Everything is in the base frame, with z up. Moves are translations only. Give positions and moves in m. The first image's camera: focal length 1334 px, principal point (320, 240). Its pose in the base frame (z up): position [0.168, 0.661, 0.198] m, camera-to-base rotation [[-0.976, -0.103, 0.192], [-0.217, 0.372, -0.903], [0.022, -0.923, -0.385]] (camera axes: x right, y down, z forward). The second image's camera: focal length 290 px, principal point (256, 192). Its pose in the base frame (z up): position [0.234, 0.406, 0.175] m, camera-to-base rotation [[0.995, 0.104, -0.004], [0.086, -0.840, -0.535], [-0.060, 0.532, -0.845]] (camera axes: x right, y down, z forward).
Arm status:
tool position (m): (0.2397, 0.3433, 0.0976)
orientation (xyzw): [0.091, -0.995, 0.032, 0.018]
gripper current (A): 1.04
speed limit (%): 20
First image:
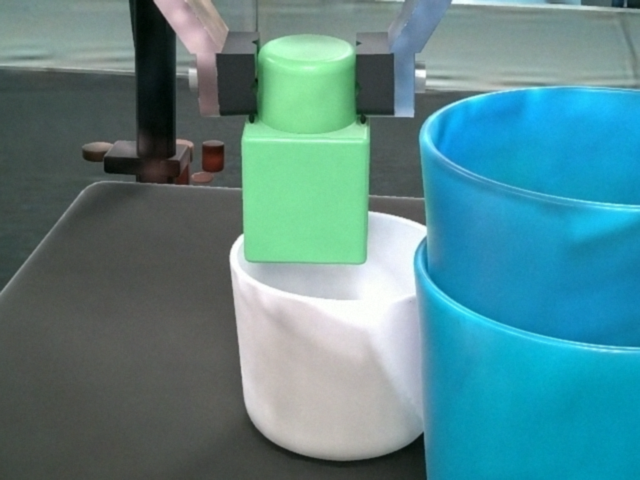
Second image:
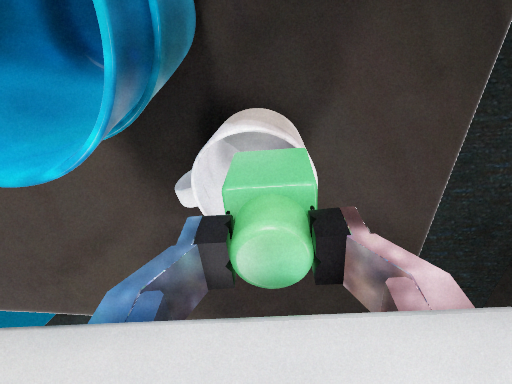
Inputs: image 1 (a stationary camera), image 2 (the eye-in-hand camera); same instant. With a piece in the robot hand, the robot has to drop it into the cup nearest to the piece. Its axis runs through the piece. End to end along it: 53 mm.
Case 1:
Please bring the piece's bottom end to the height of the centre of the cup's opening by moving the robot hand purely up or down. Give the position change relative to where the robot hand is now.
(0.0000, 0.0000, -0.0082)
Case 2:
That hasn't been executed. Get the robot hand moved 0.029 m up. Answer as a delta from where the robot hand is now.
(0.0000, 0.0000, 0.0290)
